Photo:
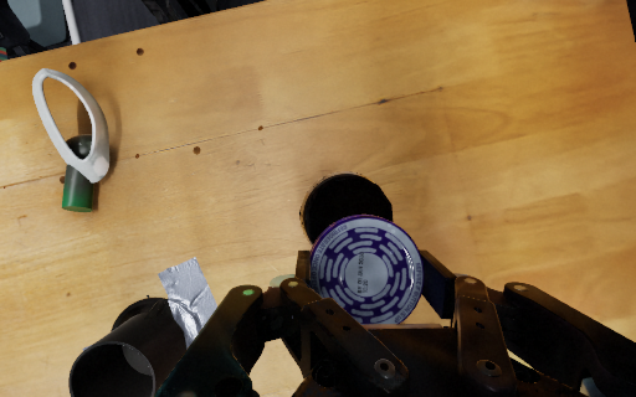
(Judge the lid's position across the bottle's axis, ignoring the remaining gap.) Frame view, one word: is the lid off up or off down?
down
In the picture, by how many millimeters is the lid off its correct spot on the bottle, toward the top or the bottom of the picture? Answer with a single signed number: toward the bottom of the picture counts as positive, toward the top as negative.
+28.4 mm
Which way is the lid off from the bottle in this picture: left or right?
right
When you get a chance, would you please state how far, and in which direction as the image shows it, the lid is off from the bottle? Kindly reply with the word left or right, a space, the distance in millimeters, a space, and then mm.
right 5.6 mm
